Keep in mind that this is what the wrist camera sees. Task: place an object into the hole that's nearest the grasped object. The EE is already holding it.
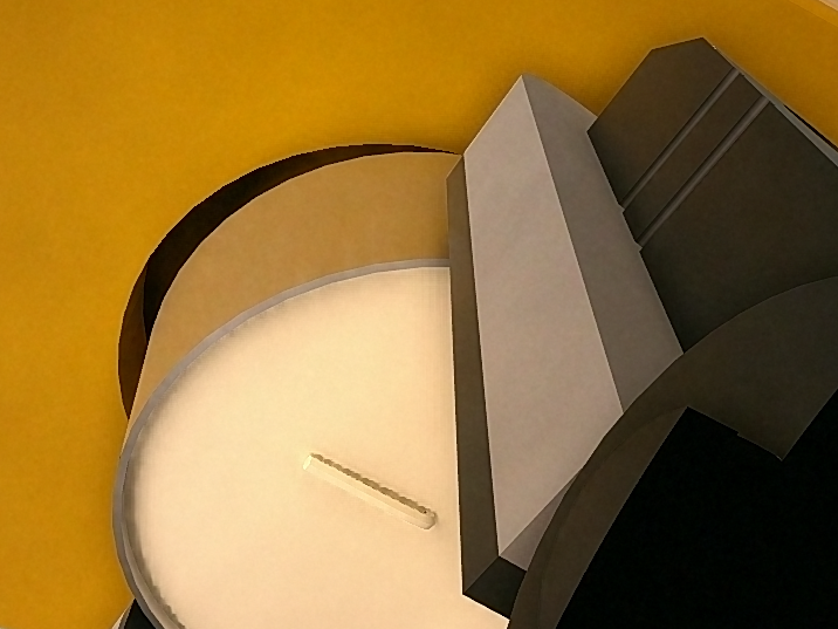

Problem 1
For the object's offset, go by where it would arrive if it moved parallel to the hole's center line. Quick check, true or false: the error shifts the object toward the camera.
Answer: True
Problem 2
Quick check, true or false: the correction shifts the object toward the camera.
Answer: False
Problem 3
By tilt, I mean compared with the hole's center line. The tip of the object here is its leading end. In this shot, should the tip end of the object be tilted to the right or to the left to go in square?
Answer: It should be tilted to the right.
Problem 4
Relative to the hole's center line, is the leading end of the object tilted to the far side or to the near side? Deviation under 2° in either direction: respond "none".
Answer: none
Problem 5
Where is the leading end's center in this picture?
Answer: (412, 394)
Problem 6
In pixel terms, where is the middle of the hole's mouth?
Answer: (386, 395)
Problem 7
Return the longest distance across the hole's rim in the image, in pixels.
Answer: 530 px
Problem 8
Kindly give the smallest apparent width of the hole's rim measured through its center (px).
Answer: 437 px
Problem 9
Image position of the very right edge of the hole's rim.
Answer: (645, 398)
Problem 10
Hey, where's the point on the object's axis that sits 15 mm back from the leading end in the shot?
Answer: (429, 532)
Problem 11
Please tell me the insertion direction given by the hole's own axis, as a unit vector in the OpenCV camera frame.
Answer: [-0.04, -0.57, 0.82]
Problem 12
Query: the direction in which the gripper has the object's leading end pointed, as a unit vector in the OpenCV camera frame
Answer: [-0.10, -0.57, 0.81]
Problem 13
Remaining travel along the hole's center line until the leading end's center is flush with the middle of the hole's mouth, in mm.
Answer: 3 mm
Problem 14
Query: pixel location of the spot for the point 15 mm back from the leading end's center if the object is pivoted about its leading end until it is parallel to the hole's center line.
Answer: (413, 531)
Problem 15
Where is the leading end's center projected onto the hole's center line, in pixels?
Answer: (385, 418)
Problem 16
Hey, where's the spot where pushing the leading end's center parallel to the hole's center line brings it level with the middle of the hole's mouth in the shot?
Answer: (411, 371)
